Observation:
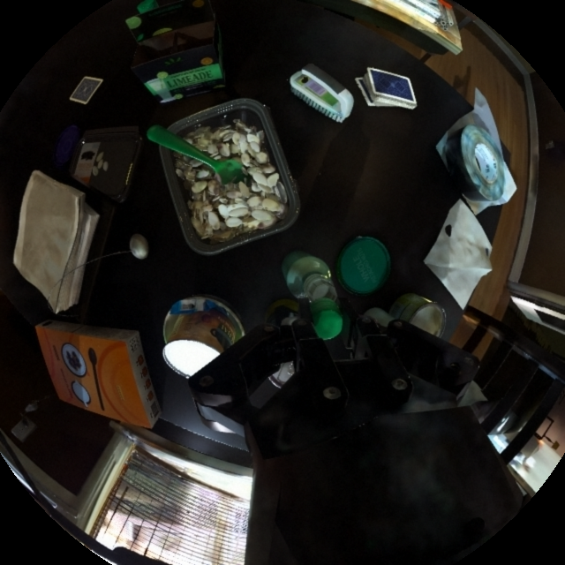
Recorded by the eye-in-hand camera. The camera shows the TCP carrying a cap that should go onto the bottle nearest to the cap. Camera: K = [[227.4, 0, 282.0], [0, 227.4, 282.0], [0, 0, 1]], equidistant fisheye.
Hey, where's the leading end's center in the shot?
x=322, y=312
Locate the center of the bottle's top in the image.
x=324, y=296
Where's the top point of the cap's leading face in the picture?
x=323, y=297
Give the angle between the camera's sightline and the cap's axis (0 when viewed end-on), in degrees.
28
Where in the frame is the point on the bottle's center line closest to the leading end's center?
x=326, y=297
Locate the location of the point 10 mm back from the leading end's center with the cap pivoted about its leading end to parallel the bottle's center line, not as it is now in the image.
x=325, y=317
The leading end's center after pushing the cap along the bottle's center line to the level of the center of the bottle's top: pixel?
x=321, y=310
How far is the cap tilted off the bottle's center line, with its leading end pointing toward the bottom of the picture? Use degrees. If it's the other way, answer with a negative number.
-7
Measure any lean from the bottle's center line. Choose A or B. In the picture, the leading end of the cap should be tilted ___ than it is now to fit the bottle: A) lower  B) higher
A
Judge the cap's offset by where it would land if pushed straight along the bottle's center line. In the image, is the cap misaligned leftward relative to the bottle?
Yes
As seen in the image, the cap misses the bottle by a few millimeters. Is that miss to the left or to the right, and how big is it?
To the left, 2.3 mm
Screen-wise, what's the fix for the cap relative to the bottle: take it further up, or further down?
Take it further up on the screen.
